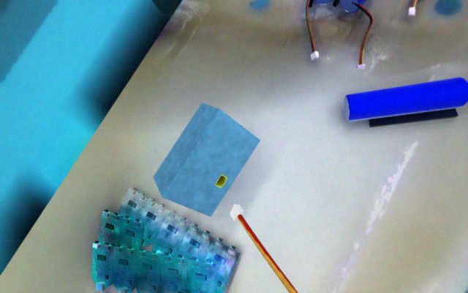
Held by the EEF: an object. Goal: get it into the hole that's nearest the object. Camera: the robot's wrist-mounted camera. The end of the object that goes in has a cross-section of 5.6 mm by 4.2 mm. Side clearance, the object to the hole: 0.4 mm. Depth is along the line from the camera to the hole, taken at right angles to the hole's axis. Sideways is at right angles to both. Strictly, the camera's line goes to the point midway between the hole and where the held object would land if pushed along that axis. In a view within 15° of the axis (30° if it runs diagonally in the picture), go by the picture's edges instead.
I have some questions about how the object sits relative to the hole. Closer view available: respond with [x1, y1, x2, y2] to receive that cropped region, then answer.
[170, 150, 280, 260]
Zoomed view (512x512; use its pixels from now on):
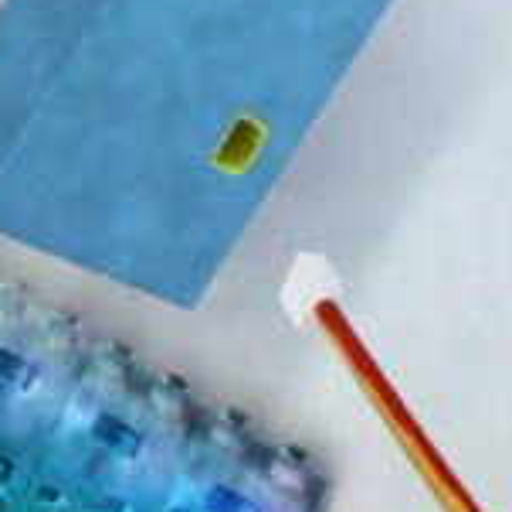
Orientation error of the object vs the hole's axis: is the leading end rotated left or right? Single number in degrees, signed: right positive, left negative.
9
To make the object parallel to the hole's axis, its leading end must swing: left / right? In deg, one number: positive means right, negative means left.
-9
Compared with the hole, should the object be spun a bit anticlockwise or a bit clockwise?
clockwise
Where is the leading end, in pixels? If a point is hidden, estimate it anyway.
[302, 274]
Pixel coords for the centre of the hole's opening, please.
[240, 145]
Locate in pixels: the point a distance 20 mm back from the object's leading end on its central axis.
[384, 422]
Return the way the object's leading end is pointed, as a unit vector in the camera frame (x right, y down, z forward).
[-0.35, -0.39, 0.85]
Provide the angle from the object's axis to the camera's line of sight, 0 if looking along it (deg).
44°
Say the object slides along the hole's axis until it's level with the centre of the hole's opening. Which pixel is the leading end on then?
[194, 157]
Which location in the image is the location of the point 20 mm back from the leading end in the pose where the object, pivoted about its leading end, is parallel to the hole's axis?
[413, 396]
